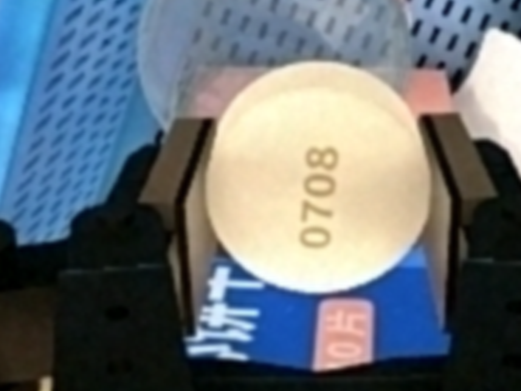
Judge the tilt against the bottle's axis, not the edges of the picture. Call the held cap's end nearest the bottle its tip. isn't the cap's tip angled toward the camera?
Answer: no

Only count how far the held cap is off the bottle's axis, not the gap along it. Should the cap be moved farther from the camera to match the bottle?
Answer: Yes

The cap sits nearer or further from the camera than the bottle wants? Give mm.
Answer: Nearer, 2 mm.

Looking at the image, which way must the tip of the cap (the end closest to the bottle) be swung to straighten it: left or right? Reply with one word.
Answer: right

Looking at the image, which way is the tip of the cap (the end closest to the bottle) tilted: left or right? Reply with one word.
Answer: left

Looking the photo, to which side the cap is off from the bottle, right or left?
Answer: Right

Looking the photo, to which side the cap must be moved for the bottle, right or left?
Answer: Left
